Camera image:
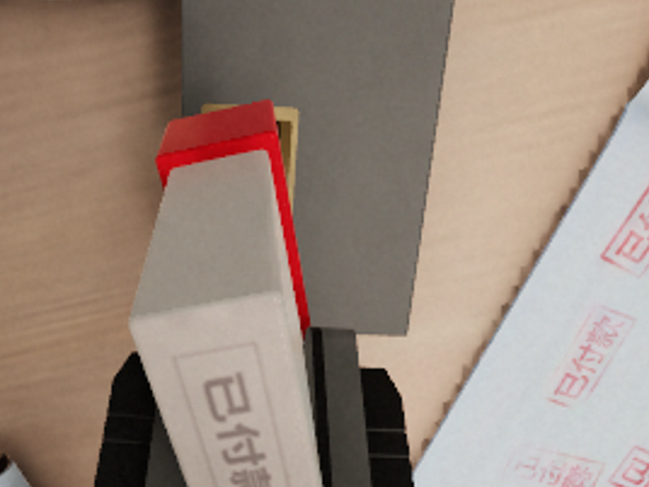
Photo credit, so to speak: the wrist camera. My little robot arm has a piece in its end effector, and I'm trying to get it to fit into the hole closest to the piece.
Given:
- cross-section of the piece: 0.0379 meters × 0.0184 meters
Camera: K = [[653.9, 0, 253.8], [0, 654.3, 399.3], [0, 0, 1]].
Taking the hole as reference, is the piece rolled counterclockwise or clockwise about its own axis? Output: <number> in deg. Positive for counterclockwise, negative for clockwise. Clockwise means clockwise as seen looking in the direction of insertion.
+14
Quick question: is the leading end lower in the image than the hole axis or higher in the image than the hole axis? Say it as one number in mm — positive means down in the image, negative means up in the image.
-3
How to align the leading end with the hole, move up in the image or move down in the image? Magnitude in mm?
Down, 3 mm
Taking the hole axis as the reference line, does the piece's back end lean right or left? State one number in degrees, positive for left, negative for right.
+2
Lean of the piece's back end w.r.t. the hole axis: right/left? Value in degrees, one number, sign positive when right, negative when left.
-2
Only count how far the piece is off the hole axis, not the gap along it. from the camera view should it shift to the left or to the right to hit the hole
to the right
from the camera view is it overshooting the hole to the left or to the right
to the left
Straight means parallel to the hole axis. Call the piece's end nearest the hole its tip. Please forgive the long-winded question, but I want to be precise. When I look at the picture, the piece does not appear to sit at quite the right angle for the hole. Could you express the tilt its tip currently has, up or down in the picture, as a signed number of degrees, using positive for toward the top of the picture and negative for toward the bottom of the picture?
+14°
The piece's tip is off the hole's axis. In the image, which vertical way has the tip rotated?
Up
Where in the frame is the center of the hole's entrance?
(246, 207)
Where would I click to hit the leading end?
(242, 215)
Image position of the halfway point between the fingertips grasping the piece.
(256, 393)
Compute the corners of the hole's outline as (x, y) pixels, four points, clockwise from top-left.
(207, 116), (292, 120), (282, 288), (204, 286)
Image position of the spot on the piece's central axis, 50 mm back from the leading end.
(242, 363)
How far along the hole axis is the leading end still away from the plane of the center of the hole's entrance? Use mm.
Hard to tell from nearly end-on: probably 27 to 44 mm. A look from the side would help.
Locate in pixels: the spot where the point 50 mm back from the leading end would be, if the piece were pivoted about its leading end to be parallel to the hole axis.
(254, 271)
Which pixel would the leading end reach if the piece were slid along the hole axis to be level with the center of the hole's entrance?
(237, 195)
